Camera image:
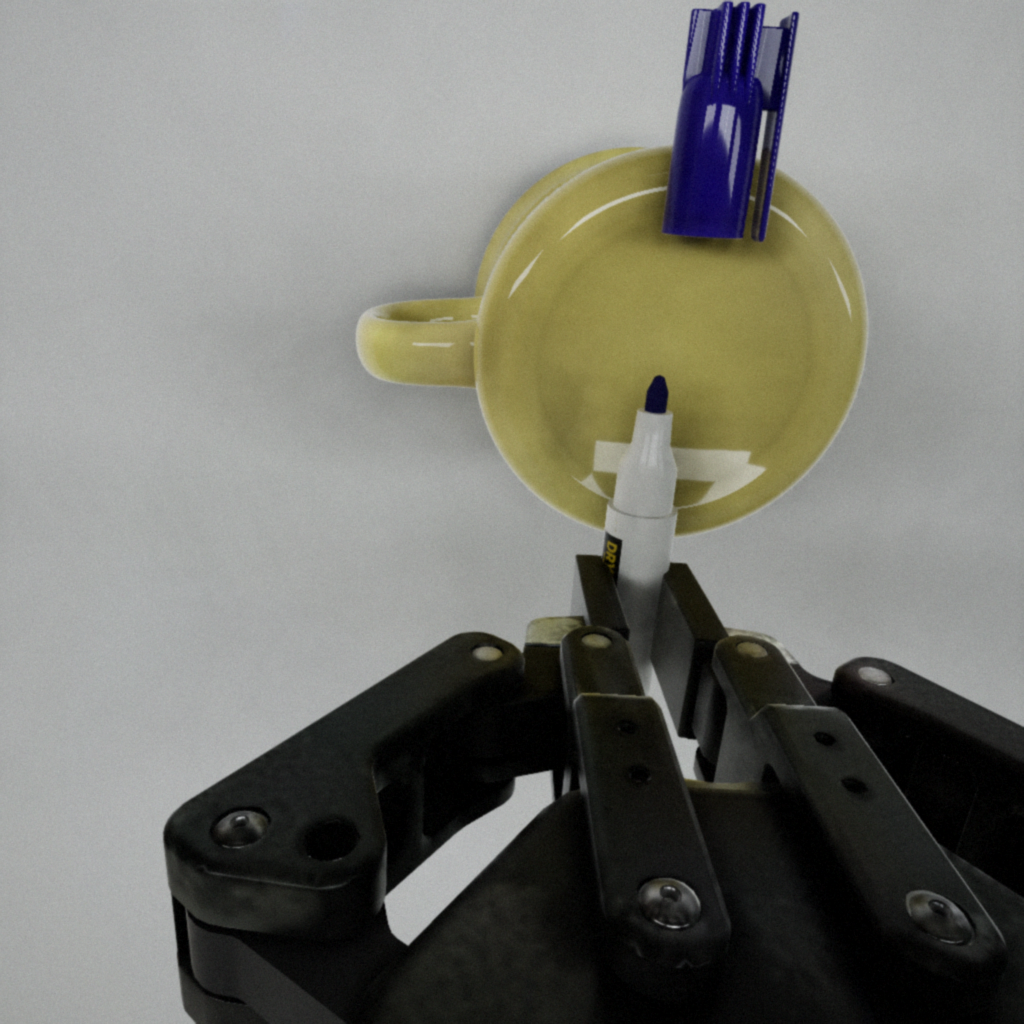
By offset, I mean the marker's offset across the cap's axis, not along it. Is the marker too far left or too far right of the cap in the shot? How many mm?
Left, 4.3 mm

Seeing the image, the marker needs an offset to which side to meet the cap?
The right

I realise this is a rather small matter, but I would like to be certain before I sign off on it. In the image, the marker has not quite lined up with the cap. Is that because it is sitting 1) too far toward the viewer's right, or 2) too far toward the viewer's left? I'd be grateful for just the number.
2

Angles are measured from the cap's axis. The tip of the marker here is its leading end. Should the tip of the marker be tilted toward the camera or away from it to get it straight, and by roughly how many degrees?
Toward the camera, 3.1°

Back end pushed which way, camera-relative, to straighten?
Away from the camera.
